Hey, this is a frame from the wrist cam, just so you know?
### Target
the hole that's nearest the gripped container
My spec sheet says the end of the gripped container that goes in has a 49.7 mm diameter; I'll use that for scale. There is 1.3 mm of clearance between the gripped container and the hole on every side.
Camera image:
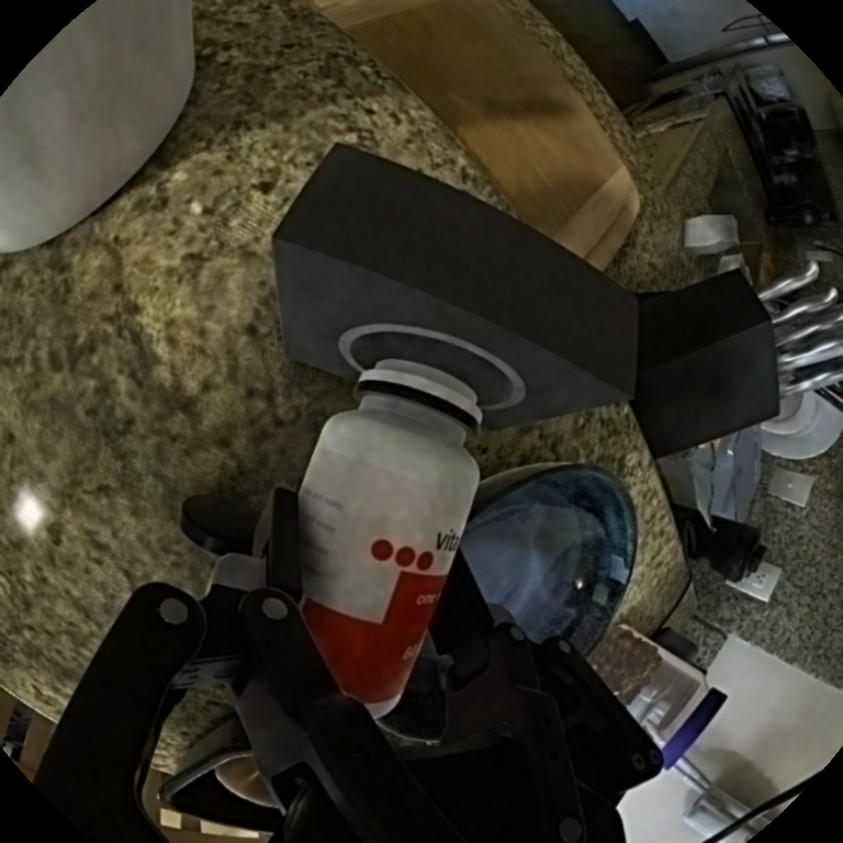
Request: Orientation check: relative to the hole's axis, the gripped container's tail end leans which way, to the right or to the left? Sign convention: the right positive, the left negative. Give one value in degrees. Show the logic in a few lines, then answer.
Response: Leading end at [425, 384]
50 mm back along its center line: [372, 536]
If it were straight, that would be at [381, 539]
The difference has a component of 9.0 px to the left
At about 3.33 px/mm, that's 9.0 / 3.33 = 2.7 mm
Its tail end leans asin(2.7 / 50) = 3° that way, so its leading end points to the right
Answer: -3
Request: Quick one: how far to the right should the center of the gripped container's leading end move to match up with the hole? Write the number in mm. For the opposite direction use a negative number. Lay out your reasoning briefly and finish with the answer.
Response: Leading end at [425, 384], hole at [430, 374]
Gap along the axis ≈ 2.2 mm
Pushed straight in, it lands at [427, 378]
Its miss has a component of 1.3 px to the left
Scale that way ≈ 3.18 px/mm
Offset = 1.3 / 3.18 = 0.4 mm
Answer: +0.4
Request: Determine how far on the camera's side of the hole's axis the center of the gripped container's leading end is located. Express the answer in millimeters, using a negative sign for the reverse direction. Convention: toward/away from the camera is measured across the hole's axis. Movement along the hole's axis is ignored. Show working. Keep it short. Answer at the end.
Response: Leading end at [425, 384], hole at [430, 374]
Gap along the axis ≈ 2.2 mm
Pushed straight in, it lands at [427, 378]
Its miss has a component of 4.1 px further from the camera
Scale that way ≈ 1.06 px/mm
Offset = 4.1 / 1.06 = 3.9 mm
Answer: -3.9
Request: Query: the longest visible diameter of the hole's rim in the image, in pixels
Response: 170
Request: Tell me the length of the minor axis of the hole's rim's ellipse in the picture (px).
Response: 60
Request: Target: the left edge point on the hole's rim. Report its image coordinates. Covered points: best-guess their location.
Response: [350, 352]
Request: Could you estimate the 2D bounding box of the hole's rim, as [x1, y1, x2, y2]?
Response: [350, 331, 513, 406]
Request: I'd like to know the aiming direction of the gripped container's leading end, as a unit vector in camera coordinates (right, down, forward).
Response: [0.32, -0.93, 0.20]
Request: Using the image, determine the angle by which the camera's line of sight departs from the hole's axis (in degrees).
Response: 70
